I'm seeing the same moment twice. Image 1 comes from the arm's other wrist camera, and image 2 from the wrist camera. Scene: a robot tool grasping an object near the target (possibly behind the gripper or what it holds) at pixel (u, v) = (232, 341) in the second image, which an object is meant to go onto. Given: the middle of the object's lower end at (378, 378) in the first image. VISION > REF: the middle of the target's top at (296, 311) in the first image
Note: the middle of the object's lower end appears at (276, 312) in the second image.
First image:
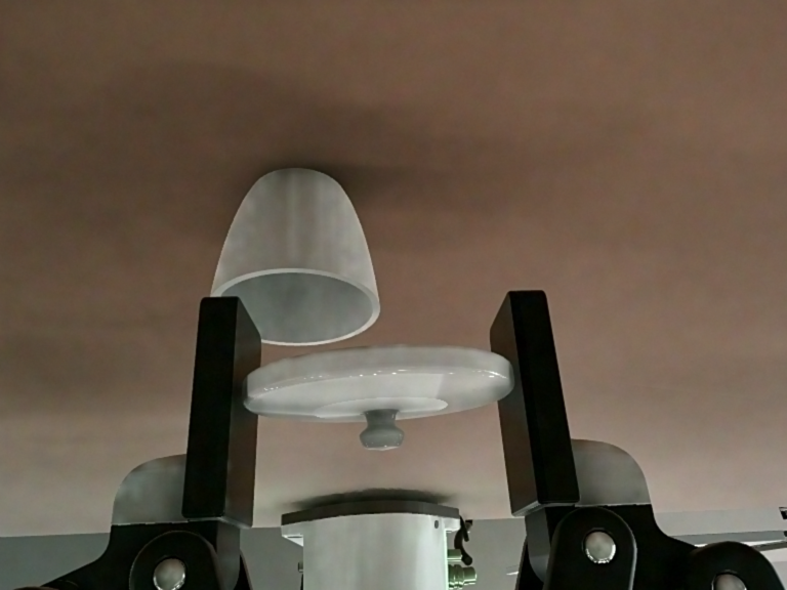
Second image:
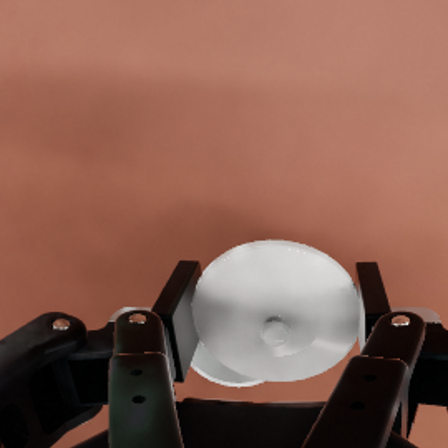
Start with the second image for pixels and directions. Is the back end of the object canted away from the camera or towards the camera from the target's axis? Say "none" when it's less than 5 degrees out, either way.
Away

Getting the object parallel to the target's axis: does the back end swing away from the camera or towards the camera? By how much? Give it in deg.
8 degrees towards

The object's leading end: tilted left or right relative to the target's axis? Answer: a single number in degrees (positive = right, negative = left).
-3

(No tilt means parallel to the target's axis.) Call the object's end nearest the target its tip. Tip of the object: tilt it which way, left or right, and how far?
3° to the right

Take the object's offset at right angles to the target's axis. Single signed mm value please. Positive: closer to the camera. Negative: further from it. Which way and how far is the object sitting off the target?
31

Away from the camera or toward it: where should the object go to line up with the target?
Away from it
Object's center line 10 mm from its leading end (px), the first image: (381, 430)
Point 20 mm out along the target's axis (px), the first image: (294, 386)
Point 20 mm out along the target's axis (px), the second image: (225, 368)
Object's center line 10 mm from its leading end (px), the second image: (275, 331)
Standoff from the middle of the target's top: 29 mm
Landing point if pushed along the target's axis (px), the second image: (281, 277)
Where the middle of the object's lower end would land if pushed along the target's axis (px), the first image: (372, 252)
